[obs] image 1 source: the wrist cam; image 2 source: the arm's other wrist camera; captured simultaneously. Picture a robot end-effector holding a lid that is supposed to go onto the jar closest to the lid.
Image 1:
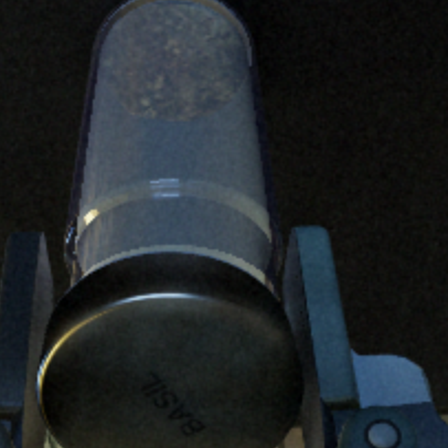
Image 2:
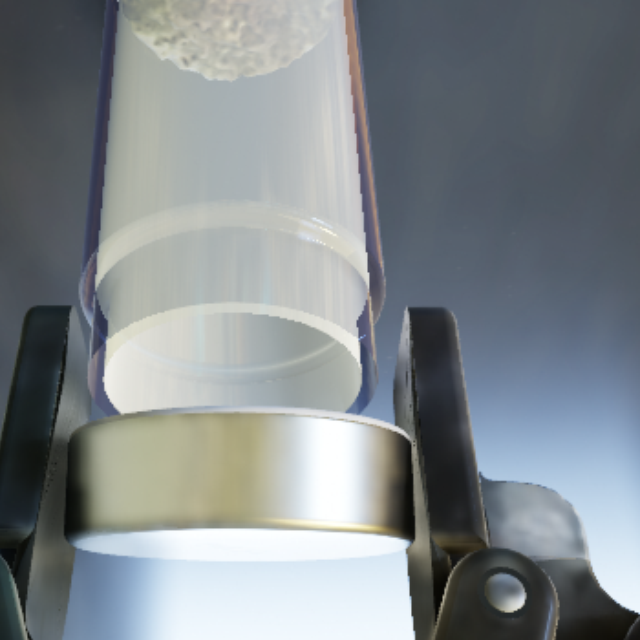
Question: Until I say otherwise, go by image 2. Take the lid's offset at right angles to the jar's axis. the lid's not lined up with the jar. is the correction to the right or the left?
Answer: to the left
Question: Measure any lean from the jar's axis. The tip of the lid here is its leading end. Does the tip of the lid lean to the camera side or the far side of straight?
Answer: It leans to the camera side, by 17.4°.
